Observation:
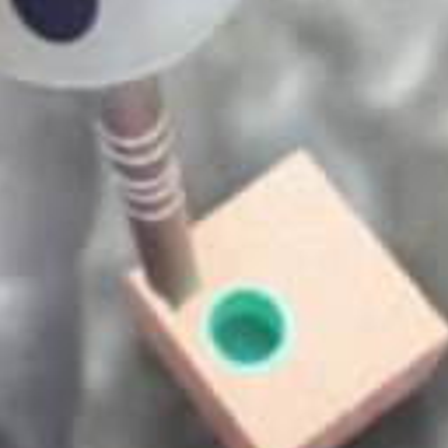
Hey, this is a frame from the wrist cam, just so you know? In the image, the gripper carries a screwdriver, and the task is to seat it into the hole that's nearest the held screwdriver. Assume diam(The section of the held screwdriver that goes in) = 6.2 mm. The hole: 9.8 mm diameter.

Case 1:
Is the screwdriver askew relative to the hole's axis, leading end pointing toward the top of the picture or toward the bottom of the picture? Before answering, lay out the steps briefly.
Leading end at (179, 303)
50 mm back along its center line: (146, 170)
If it were straight, that would be at (167, 205)
The difference has a component of 36.3 px toward the top of the picture
At about 9.87 px/mm, that's 36.3 / 9.87 = 3.7 mm
Its top leans asin(3.7 / 50) = 4° that way, so its leading end points toward the bottom of the picture
Answer: down
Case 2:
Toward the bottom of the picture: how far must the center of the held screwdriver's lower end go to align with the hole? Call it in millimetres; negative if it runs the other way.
-0.2
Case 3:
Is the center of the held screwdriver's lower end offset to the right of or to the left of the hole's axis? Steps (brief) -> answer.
Leading end at (179, 303), hole at (246, 326)
Gap along the axis ≈ 18.6 mm
Pushed straight in, it lands at (183, 330)
Its miss has a component of 63.6 px left
Scale that way ≈ 7.64 px/mm
Offset = 63.6 / 7.64 = 8.3 mm
Answer: left
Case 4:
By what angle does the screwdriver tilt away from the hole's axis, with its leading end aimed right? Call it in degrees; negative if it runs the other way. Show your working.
Leading end at (179, 303)
50 mm back along its center line: (146, 170)
If it were straight, that would be at (167, 205)
The difference has a component of 19.8 px left
At about 10.19 px/mm, that's 19.8 / 10.19 = 1.9 mm
Its top leans asin(1.9 / 50) = 2° that way, so its leading end points right
Answer: 2
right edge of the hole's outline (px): (285, 325)
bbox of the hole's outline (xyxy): [208, 289, 285, 364]
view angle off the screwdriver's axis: 15°
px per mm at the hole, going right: 7.7
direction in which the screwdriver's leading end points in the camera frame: [0.18, 0.41, 0.89]
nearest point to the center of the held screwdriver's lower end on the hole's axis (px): (248, 299)
